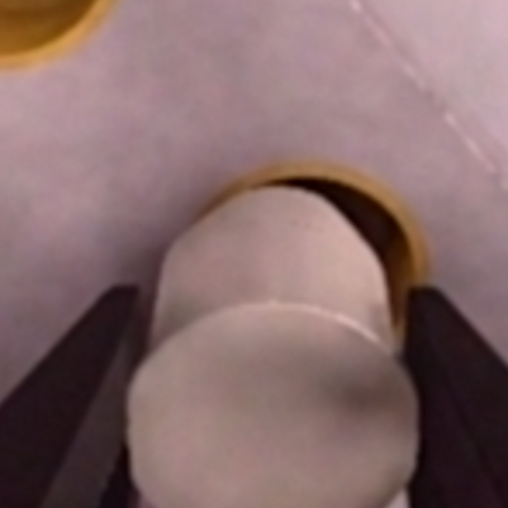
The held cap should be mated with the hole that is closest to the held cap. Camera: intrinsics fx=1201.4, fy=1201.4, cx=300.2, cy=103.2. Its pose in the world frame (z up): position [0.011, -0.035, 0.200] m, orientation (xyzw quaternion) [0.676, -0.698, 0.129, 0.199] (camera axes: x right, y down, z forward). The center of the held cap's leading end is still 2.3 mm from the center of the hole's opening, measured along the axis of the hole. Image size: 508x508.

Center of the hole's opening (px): [304, 277]
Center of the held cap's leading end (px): [272, 288]
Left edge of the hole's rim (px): [192, 281]
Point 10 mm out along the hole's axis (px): [306, 326]
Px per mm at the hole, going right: 9.0
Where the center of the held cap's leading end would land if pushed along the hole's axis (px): [272, 277]
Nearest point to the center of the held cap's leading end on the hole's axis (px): [304, 288]
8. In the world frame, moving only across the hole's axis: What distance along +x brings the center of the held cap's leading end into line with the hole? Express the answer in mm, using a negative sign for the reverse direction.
0
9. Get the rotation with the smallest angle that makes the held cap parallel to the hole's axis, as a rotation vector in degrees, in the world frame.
[0, -1, 1]
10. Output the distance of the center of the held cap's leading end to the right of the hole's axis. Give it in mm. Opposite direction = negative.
-4
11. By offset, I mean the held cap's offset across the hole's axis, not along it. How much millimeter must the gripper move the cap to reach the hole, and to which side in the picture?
4 mm to the right
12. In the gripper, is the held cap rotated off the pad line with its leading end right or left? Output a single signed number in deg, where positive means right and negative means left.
0
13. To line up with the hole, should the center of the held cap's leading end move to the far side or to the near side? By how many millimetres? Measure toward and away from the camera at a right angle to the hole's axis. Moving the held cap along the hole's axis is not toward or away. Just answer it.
0 mm
